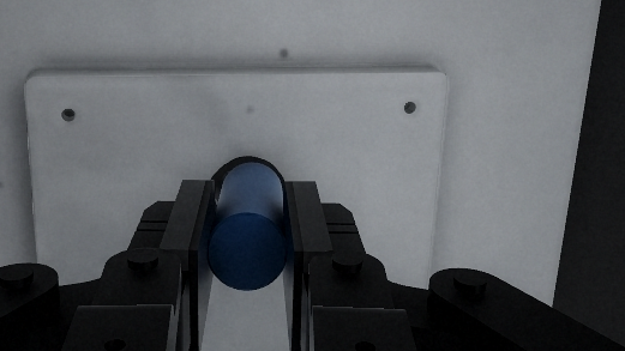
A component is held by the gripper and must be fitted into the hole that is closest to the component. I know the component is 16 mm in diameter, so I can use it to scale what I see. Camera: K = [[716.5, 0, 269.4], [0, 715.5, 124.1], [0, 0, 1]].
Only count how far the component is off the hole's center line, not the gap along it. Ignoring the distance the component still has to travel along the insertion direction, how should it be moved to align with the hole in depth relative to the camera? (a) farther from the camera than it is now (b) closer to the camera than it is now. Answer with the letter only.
a
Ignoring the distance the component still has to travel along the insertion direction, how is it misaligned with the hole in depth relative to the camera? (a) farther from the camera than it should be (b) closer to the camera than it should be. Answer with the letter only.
b
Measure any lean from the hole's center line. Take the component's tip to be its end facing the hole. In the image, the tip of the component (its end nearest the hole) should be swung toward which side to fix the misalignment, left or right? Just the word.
left
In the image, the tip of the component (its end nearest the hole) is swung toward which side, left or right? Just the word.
right
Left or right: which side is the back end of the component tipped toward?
Left
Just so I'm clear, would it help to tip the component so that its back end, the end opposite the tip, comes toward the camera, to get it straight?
No
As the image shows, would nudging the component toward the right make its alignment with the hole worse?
Yes
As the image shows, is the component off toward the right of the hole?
Yes
